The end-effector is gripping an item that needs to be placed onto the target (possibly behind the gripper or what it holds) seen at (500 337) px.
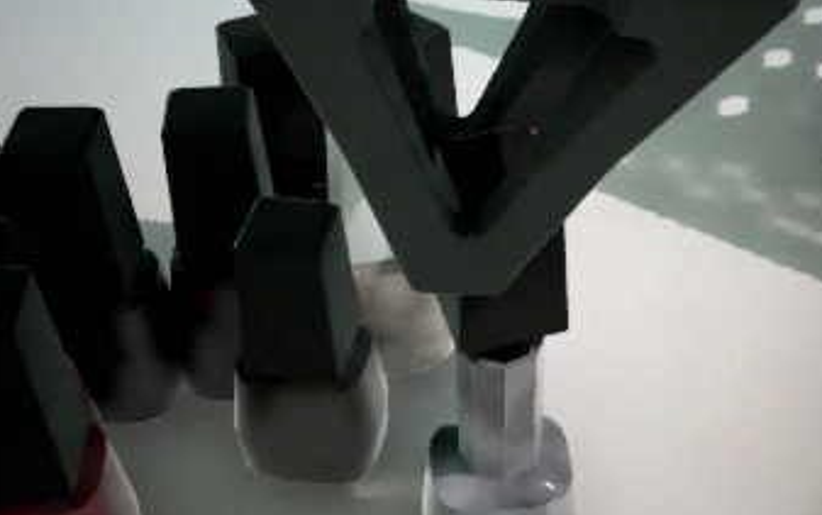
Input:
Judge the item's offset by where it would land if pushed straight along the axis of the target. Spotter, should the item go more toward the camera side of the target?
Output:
Yes
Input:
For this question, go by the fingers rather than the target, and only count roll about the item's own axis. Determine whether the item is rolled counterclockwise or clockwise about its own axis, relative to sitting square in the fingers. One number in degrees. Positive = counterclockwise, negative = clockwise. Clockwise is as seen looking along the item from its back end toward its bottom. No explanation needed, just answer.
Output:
+12
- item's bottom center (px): (498, 303)
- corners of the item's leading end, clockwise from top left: (428, 277), (535, 255), (572, 330), (458, 355)
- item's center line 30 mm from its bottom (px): (498, 163)
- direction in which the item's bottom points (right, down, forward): [-0.01, 0.77, 0.64]
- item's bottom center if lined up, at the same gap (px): (500, 320)
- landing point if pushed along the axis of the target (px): (498, 320)
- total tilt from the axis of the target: 0°
